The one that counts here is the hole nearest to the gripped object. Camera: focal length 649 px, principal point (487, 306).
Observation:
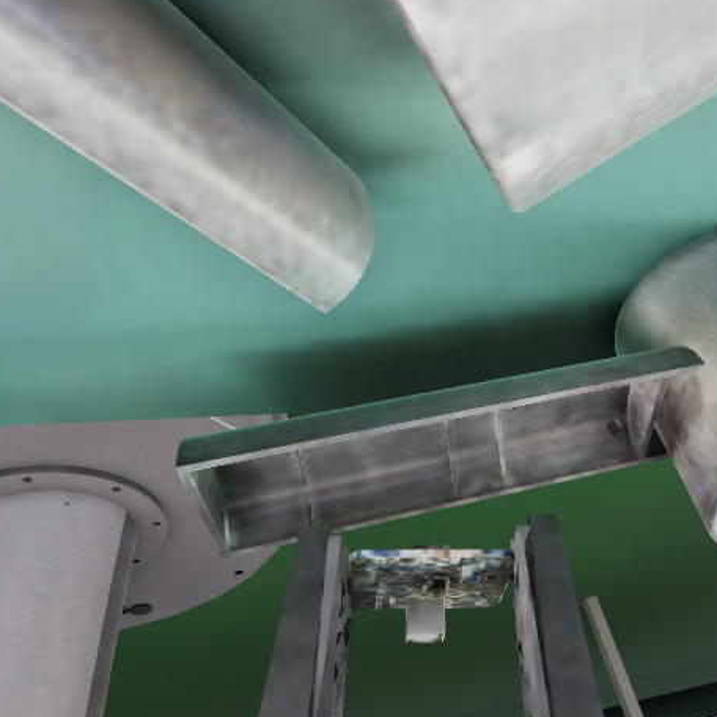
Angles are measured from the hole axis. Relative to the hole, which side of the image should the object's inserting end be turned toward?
Left
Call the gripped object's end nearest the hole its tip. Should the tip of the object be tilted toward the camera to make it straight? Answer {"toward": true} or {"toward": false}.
{"toward": false}
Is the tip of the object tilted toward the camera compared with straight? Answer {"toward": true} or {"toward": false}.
{"toward": true}
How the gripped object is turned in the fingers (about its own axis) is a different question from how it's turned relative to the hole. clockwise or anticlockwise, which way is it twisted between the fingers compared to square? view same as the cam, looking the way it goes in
clockwise
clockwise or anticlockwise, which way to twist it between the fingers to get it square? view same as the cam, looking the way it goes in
anticlockwise
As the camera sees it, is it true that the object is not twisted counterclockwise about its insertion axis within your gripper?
Yes
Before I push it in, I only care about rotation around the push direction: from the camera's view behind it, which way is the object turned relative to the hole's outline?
Clockwise
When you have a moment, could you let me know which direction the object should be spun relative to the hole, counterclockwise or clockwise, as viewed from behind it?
Counterclockwise
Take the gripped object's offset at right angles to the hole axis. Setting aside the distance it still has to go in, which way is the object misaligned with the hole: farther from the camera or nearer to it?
Nearer
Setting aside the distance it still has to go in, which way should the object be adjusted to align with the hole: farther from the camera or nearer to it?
Farther
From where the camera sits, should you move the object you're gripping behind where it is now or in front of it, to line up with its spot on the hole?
Behind
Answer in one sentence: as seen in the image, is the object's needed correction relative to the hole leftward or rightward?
Its needed correction is rightward.
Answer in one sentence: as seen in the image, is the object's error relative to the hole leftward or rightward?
Its error is leftward.
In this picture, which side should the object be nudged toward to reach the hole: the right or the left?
It should be nudged toward the right.
